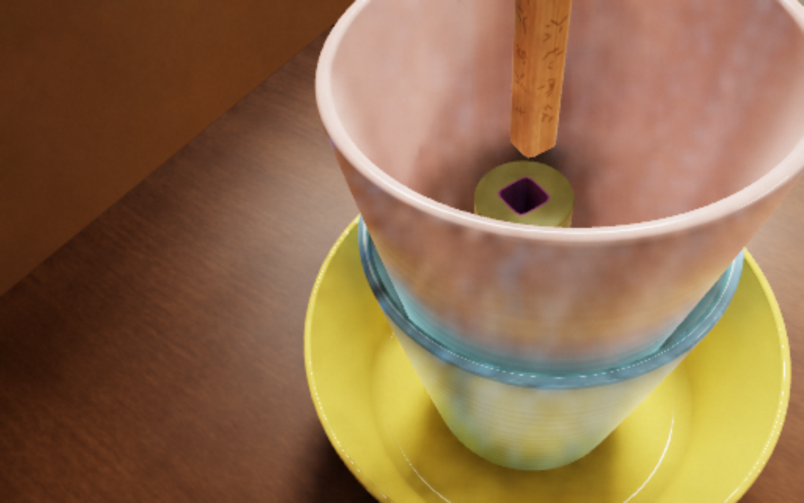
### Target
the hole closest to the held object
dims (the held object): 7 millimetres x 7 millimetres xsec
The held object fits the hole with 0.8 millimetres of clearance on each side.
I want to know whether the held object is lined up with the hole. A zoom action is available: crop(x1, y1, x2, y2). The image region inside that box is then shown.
crop(380, 20, 680, 320)
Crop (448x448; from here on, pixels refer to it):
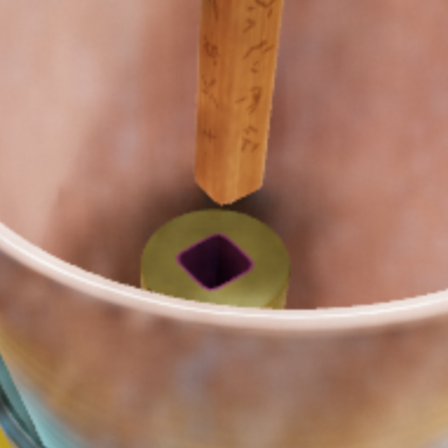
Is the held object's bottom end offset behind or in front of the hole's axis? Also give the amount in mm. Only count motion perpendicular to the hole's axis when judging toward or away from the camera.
4.7 mm in front
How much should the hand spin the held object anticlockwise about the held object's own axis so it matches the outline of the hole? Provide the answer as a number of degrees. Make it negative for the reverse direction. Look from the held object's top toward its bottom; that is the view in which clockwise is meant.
5
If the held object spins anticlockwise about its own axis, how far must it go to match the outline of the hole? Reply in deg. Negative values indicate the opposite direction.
5
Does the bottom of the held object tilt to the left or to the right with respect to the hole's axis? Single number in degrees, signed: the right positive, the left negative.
0
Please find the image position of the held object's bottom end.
[227, 183]
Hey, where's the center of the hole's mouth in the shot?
[214, 261]
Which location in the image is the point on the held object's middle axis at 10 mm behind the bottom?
[231, 122]
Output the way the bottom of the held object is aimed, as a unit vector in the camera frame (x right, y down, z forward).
[0.12, 0.60, 0.79]
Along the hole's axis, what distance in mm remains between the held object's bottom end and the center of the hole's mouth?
20.3 mm
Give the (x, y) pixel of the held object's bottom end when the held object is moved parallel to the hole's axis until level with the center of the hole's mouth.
[220, 285]
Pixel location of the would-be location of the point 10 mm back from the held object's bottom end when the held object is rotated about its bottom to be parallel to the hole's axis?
[231, 122]
